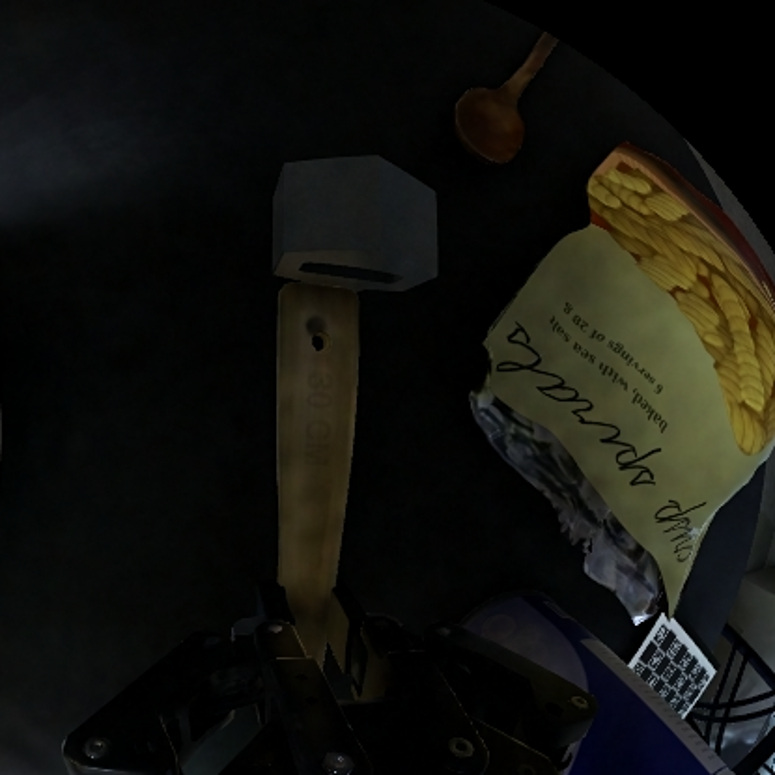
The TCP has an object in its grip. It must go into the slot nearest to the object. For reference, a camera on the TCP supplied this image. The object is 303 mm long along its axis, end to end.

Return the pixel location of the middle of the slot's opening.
[351, 272]
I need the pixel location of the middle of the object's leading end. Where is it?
[318, 285]
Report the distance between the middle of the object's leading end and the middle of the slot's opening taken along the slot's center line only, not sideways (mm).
1.0 mm
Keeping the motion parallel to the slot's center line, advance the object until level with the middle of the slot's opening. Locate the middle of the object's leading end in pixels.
[318, 283]
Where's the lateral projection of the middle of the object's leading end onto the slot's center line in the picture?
[351, 275]
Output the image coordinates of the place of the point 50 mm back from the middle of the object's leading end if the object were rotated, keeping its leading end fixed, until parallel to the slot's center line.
[312, 434]
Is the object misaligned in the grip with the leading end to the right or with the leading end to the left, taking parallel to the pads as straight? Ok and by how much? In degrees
0°
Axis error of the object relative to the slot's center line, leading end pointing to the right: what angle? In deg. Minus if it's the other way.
-1
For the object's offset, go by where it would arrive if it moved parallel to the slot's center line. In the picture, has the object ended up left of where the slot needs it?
Yes
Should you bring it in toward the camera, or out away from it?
In toward the camera
